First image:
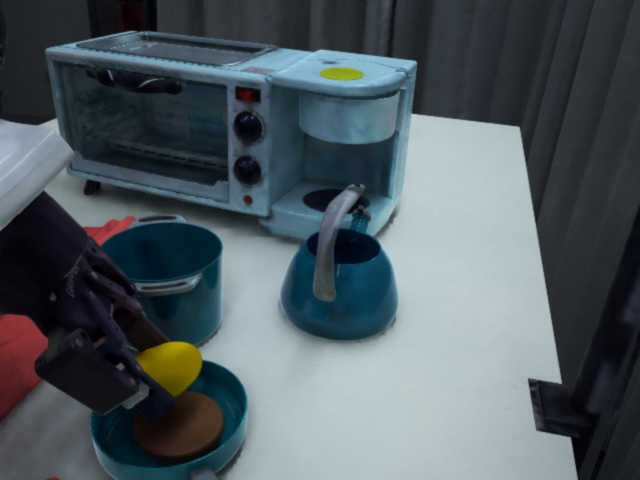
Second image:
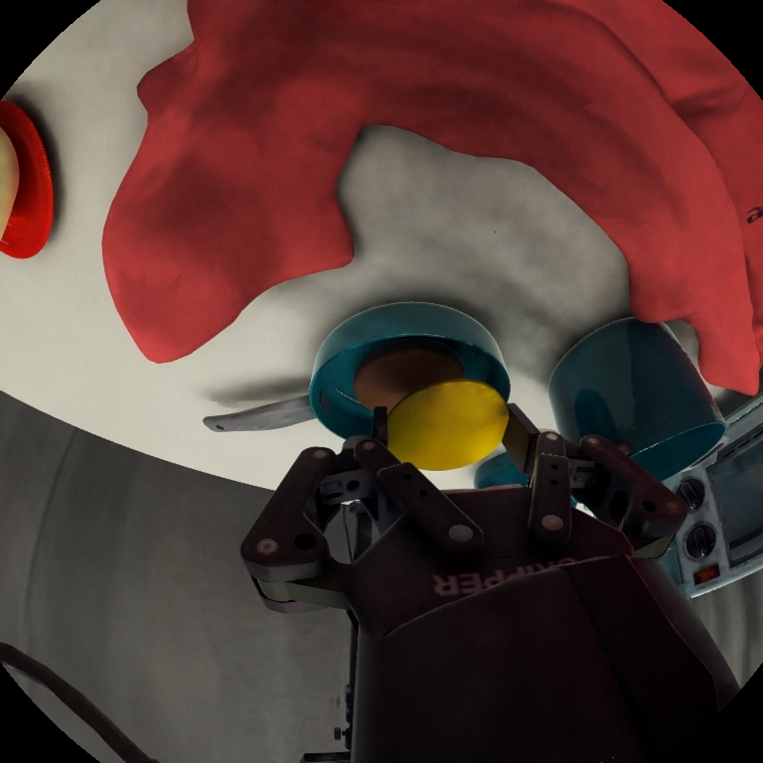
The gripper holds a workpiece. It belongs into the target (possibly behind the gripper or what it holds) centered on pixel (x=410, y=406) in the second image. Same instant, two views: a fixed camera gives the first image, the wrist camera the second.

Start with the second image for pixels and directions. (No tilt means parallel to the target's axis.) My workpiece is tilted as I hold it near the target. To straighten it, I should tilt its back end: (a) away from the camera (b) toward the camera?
a
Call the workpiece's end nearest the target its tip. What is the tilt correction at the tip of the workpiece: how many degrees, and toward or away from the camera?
15° toward the camera
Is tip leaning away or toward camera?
away
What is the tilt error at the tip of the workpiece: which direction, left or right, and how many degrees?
Left, 2°
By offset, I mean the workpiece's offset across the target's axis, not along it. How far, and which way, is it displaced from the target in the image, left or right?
18.7 mm right
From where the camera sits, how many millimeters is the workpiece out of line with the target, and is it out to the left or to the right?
18.7 mm, to the right
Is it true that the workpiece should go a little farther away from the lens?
Yes
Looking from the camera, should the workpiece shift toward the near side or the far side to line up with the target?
Far side
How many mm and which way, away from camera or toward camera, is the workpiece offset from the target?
3.9 mm toward the camera.
